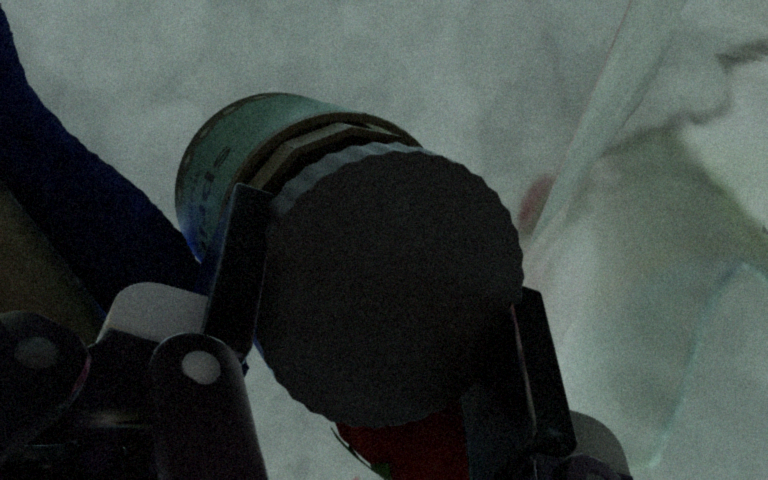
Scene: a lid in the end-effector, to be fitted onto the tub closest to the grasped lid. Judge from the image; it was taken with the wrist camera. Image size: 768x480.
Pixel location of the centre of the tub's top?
[356, 243]

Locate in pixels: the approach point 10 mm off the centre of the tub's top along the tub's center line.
[378, 257]

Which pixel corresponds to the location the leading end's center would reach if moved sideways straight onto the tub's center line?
[370, 252]

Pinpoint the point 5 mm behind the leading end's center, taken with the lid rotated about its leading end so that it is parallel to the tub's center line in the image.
[388, 285]

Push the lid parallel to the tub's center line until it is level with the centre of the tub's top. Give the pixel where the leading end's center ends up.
[361, 268]

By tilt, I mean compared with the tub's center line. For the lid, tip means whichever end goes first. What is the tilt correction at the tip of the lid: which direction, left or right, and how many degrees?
Left, 4°

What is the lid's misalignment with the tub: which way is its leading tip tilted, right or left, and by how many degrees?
Right, 4 degrees

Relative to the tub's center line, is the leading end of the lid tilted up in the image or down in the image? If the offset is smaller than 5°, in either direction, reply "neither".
neither

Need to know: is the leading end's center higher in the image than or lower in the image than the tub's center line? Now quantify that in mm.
Lower, 5 mm

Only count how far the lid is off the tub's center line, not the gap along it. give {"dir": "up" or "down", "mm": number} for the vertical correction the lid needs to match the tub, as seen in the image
{"dir": "up", "mm": 5}
